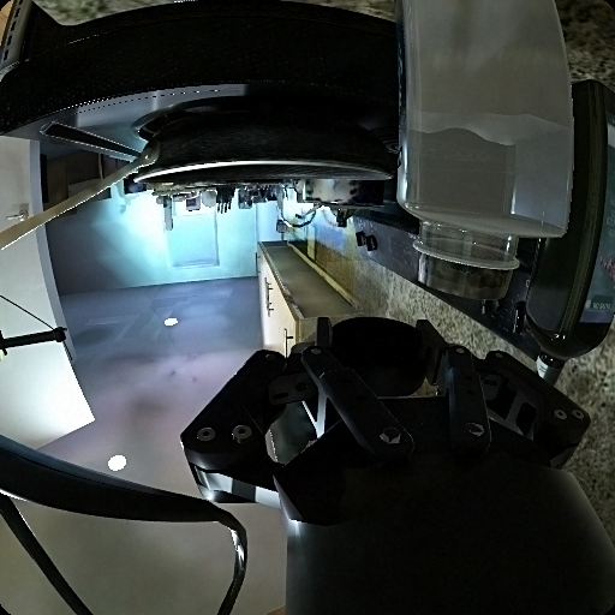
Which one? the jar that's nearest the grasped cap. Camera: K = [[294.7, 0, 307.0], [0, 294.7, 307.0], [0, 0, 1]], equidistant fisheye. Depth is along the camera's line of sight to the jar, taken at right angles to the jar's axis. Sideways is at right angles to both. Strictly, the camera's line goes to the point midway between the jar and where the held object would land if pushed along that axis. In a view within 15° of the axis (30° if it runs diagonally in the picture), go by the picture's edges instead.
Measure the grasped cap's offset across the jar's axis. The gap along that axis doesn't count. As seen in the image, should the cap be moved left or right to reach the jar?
Right
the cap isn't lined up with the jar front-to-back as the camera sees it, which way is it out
forward, toward the camera
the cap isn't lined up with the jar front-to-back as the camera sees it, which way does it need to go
back, away from the camera
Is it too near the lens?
Yes
